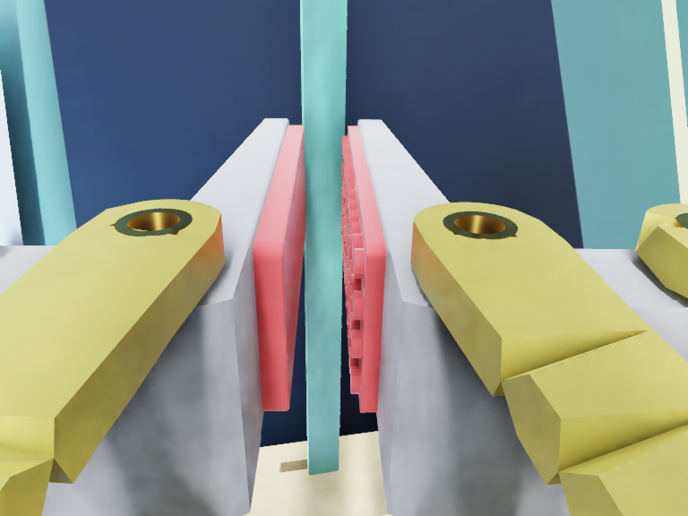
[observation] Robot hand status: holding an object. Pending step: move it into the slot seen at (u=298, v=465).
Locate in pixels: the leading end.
(323, 471)
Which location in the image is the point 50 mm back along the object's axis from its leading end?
(323, 306)
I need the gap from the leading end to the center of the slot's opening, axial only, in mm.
5.0 mm
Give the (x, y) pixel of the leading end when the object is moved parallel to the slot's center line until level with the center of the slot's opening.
(326, 486)
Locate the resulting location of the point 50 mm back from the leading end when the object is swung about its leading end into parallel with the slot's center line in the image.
(292, 296)
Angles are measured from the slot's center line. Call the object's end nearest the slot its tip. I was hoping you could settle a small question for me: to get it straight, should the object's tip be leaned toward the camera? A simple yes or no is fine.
Yes
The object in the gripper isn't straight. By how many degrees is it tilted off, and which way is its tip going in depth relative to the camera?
8°, tip away from the camera
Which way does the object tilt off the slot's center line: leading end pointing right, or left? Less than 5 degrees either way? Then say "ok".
Left
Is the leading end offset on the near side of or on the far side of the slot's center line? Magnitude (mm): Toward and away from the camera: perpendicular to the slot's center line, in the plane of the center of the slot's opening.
Near side, 10.8 mm
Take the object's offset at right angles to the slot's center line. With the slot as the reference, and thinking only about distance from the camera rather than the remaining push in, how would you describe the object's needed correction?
Further from the camera
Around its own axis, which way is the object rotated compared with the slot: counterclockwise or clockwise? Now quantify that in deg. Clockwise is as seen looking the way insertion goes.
Counterclockwise, 10 degrees
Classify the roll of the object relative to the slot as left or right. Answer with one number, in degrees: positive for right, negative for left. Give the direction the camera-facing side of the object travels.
10
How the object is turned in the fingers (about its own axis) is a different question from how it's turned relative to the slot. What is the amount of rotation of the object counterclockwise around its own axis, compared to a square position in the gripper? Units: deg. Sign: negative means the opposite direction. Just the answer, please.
11
